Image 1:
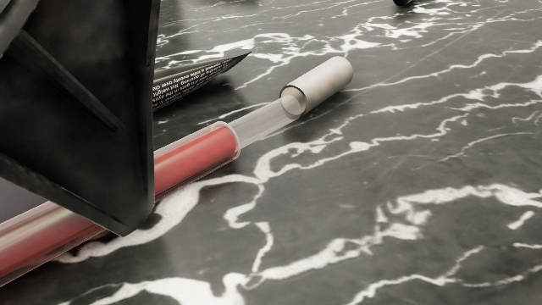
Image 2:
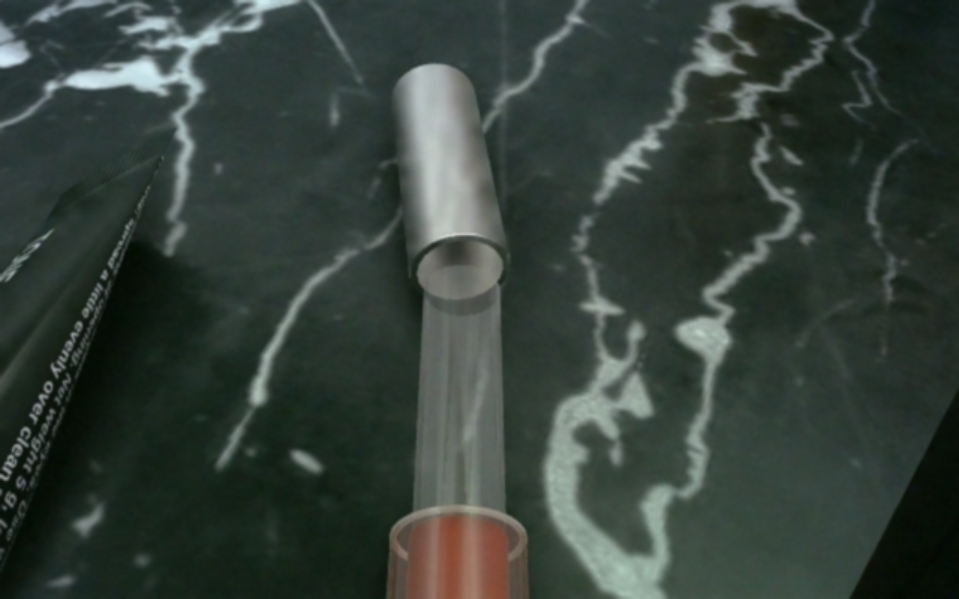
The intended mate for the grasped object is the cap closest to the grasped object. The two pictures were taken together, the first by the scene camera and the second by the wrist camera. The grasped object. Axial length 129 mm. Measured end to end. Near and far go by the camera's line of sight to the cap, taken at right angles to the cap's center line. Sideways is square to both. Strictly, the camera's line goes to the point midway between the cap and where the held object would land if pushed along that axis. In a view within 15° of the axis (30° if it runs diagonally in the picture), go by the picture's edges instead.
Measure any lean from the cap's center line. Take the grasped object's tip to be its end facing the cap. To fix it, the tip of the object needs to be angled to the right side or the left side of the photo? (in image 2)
It needs to be angled to the left side.
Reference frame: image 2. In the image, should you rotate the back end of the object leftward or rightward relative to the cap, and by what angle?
Rightward, 7°
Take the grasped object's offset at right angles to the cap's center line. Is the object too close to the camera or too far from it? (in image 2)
Too far
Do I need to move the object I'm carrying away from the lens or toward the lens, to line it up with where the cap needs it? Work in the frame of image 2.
I need to move it toward the lens.
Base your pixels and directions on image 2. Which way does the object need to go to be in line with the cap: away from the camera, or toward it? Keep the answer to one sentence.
It needs to go toward the camera.
